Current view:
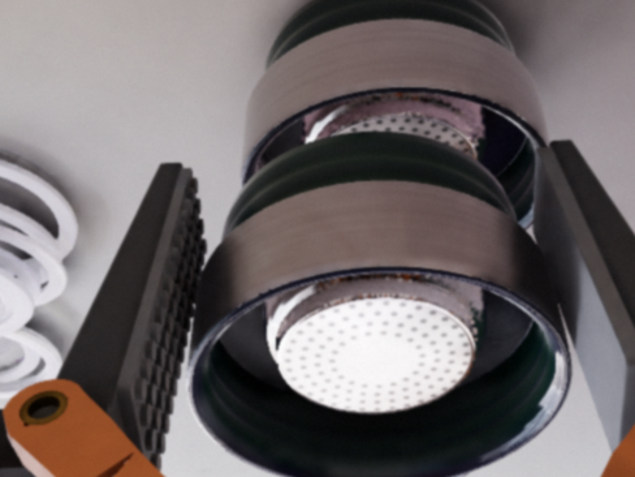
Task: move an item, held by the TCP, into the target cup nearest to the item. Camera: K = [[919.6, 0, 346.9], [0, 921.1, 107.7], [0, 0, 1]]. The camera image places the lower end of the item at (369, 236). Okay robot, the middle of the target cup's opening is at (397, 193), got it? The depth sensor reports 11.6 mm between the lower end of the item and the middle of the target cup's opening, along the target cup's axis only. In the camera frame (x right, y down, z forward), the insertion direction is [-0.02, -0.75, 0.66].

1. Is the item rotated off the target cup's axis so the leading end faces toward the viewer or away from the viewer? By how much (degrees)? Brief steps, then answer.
If it were straight, the item would be seen about 57° from end-on
It's seen about 48° from end-on
Its back end leans 57 - 48 = 9° toward the viewer, so its leading end points away from the viewer
Answer: 9° away

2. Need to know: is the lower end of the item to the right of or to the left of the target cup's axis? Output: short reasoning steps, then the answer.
Leading end at (369, 236), target cup at (397, 193)
Gap along the axis ≈ 11.6 mm
Pushed straight in, it lands at (367, 191)
Its miss has a component of 29.4 px to the left
Scale that way ≈ 4.61 px/mm
Offset = 29.4 / 4.61 = 6.4 mm
Answer: Left

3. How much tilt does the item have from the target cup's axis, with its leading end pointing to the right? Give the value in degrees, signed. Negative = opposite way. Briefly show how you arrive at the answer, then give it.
Leading end at (369, 236)
30 mm back along its center line: (377, 359)
If it were straight, that would be at (375, 372)
The difference has a component of 3.3 px to the right
At about 5.41 px/mm, that's 3.3 / 5.41 = 0.6 mm
Its back end leans asin(0.6 / 30) = 1° that way, so its leading end points to the left
Answer: -1

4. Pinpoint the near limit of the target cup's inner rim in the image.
(394, 93)

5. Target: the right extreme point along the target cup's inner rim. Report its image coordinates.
(547, 186)

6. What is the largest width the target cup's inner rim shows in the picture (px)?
300

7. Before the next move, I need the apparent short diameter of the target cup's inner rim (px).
176

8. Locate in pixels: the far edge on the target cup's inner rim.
(399, 272)

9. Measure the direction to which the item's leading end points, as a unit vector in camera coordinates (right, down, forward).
[-0.03, -0.64, 0.77]

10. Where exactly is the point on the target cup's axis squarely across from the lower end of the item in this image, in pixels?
(400, 238)
